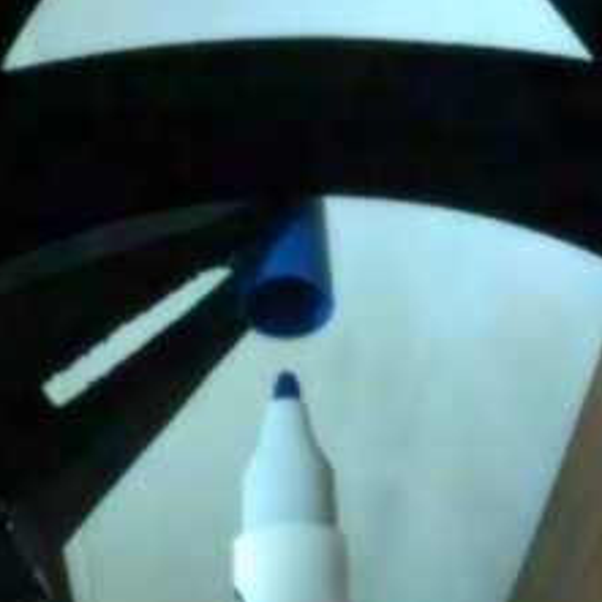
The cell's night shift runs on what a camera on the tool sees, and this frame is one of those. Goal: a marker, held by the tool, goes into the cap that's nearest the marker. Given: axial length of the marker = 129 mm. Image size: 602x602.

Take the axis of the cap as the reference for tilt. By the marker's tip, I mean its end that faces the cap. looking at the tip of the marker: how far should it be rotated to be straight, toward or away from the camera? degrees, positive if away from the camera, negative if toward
+9°

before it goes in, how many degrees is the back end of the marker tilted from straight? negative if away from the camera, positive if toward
-9°

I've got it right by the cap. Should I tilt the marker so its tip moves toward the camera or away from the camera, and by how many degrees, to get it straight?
Tip away from the camera, 9°
